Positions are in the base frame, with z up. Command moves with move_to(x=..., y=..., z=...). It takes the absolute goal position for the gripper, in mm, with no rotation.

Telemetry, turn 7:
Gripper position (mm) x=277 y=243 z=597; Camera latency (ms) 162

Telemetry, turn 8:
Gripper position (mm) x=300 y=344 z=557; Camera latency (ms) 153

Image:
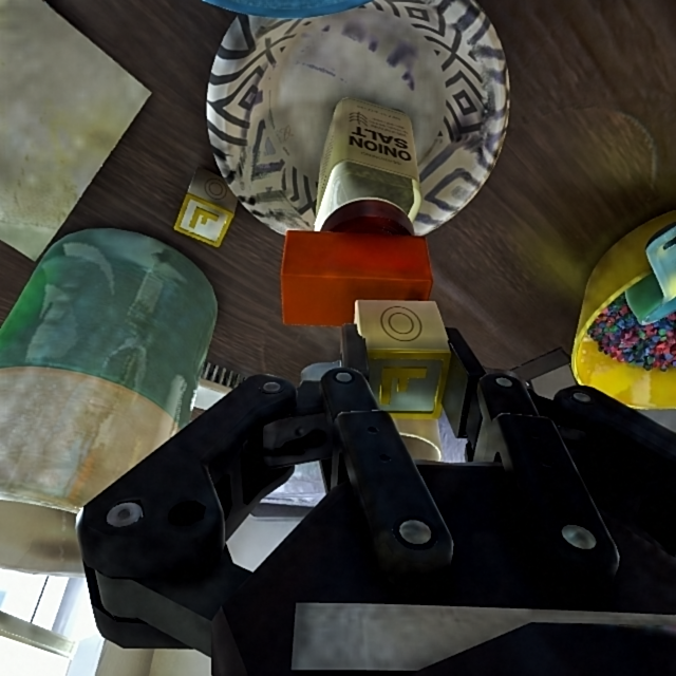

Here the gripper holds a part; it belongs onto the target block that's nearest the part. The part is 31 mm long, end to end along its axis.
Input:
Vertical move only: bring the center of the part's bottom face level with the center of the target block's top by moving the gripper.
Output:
move_to(x=300, y=344, z=540)
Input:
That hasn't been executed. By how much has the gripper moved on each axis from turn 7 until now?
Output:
x=23 y=101 z=-40
